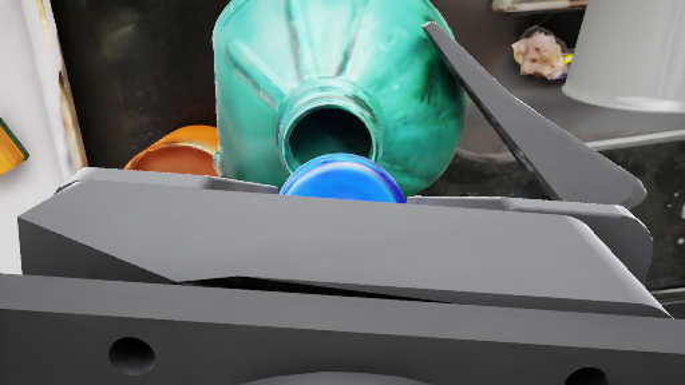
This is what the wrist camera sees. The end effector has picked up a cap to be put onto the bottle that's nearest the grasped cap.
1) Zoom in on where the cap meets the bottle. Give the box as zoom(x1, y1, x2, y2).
zoom(140, 30, 490, 380)
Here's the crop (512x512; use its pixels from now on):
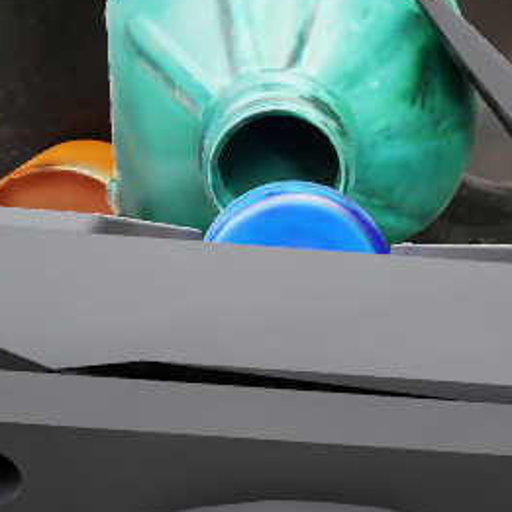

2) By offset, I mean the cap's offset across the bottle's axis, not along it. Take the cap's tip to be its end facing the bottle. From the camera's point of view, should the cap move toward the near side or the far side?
Toward the near side.

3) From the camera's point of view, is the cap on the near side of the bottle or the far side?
The far side.

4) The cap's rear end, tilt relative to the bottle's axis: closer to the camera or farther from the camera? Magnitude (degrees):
closer, 17°
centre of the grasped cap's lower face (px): (293,277)
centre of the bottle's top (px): (278,176)
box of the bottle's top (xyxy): [207, 106, 349, 243]
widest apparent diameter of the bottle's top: 143 px
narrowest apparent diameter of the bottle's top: 135 px
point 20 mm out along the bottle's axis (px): (277,209)
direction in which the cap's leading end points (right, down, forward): [-0.03, -0.05, 1.00]
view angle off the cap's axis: 6°
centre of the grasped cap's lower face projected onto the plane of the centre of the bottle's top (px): (292,247)
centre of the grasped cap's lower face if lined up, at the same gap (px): (277,201)
